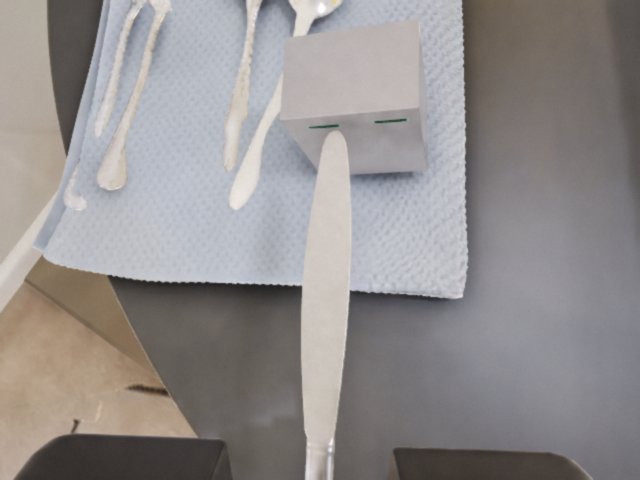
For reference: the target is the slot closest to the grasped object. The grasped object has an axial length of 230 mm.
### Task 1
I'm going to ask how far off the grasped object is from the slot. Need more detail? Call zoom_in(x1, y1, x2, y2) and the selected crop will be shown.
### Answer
zoom_in(270, 100, 410, 240)
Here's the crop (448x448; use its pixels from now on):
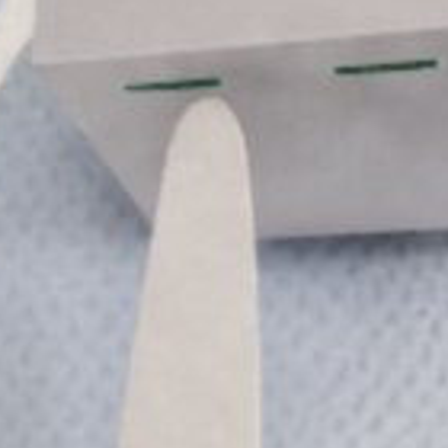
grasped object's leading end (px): (208, 98)
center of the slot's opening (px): (172, 85)
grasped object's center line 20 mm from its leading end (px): (202, 249)
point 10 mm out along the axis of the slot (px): (168, 158)
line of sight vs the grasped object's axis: 62°
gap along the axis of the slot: 4.3 mm
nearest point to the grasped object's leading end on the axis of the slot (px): (171, 116)
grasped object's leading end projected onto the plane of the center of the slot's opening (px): (210, 67)
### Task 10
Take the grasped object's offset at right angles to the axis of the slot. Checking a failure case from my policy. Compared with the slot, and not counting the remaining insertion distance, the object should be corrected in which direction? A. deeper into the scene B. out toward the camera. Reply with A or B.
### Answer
A
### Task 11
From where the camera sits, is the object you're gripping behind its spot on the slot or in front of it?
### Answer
In front
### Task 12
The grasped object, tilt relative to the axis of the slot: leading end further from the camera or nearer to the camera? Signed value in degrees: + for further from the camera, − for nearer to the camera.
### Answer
1
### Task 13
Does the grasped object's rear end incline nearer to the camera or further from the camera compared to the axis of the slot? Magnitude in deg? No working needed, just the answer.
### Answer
nearer, 1°
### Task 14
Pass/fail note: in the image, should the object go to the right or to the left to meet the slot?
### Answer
To the left
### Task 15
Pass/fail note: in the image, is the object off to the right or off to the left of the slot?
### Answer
Off to the right
